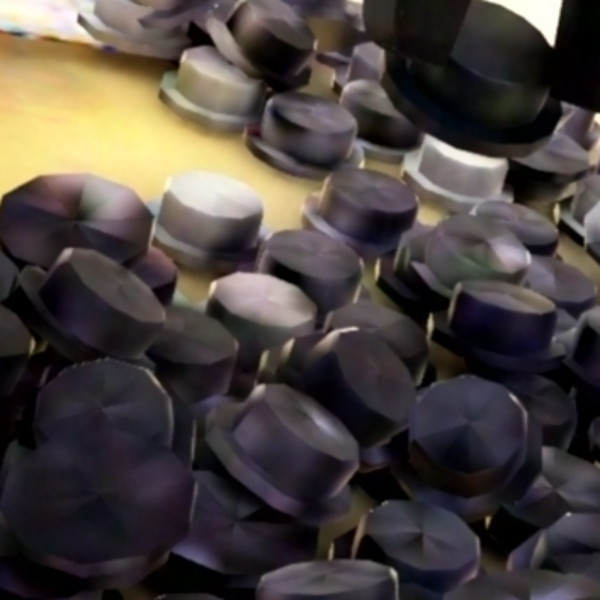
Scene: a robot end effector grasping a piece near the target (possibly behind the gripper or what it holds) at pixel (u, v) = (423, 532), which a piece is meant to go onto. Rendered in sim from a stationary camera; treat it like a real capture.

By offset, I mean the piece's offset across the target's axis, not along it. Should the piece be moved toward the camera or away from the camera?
toward the camera
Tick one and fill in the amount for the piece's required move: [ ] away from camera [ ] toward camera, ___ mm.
Toward camera, 1.7 mm
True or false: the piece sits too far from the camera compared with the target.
True
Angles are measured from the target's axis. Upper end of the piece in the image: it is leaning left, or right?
right
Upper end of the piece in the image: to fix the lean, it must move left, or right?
left
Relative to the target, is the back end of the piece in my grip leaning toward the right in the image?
Yes
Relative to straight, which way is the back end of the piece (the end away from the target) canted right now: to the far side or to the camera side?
Camera side
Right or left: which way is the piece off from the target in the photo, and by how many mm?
Left, 6.6 mm
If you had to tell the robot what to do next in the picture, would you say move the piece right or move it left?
I'd say move it right.
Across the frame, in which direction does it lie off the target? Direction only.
left
